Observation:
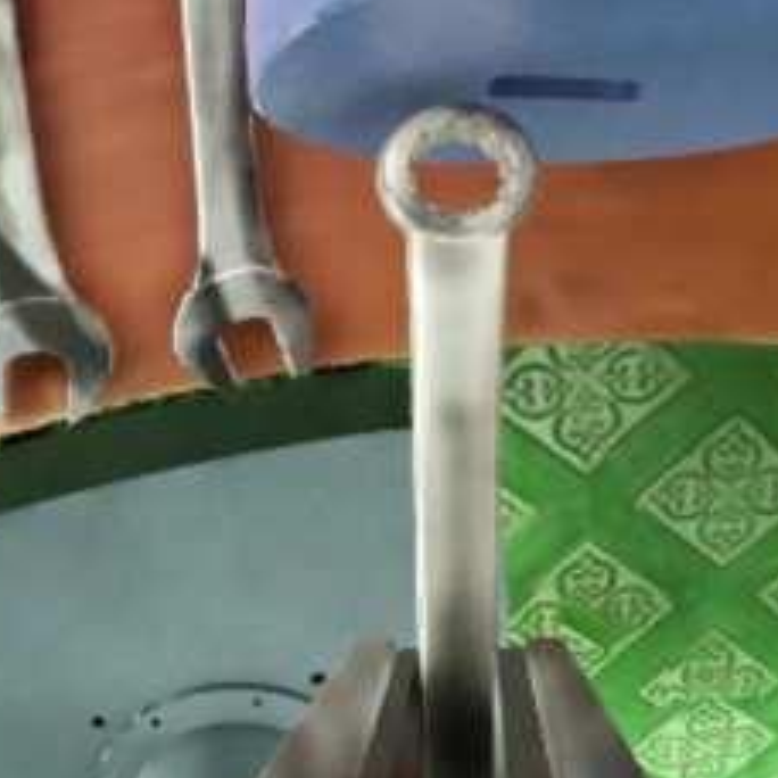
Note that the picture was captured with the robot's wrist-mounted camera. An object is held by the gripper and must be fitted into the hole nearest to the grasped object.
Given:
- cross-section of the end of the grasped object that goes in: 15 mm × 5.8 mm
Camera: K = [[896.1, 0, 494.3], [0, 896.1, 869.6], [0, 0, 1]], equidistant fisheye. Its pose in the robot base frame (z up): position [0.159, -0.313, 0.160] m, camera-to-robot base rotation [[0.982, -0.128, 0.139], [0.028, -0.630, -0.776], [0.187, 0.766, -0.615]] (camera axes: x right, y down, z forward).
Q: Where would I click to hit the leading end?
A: (458, 106)

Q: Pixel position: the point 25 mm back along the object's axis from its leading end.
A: (458, 345)

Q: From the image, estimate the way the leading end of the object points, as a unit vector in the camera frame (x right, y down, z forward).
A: [0.00, -0.88, -0.47]

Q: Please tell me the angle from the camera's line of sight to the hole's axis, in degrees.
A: 69

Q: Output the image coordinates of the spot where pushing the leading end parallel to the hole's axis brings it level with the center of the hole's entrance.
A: (456, 80)

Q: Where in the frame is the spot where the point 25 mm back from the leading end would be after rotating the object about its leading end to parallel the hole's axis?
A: (475, 345)

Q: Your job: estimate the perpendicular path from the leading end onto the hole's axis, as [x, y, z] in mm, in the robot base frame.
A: [11.2, -0.5, -1.7]

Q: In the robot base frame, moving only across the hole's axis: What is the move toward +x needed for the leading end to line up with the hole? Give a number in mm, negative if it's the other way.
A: 11.2

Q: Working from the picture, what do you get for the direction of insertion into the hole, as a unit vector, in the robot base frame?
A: [-0.02, 0.92, -0.38]

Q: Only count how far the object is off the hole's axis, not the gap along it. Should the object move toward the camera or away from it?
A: away

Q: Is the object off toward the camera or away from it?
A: toward

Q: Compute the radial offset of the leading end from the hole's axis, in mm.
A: 11.3
